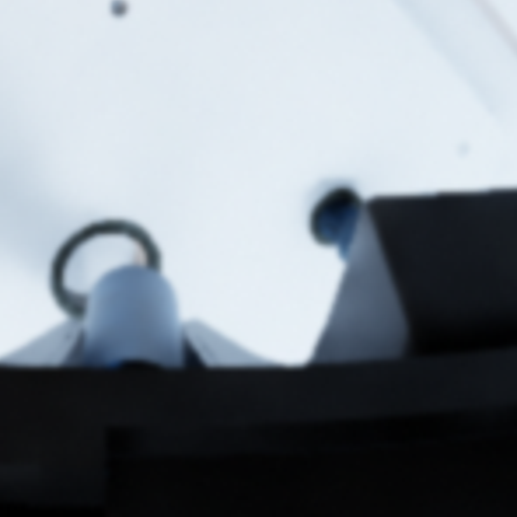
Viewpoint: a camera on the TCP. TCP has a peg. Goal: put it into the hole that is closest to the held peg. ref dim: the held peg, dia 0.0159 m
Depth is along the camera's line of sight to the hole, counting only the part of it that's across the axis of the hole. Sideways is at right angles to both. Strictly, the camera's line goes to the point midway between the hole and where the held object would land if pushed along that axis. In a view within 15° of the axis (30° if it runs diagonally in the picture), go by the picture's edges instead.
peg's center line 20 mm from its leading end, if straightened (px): (175, 361)
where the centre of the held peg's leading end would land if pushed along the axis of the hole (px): (107, 272)
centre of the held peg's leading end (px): (132, 306)
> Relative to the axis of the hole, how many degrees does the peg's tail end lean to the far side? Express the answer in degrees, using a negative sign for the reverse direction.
-21
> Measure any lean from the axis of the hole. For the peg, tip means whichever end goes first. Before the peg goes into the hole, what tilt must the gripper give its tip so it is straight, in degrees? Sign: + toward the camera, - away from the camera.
+21°
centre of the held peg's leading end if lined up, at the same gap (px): (131, 308)
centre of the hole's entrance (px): (106, 273)
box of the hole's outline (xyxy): [62, 233, 148, 312]
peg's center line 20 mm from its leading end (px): (132, 343)
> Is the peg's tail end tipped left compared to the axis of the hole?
yes
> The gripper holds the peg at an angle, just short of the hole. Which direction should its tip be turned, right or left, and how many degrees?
Left, 10 degrees
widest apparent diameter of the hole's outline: 90 px
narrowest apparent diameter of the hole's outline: 74 px
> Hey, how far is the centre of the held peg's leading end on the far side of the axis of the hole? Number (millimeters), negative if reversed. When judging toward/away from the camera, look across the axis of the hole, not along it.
-0.2
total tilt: 23 degrees
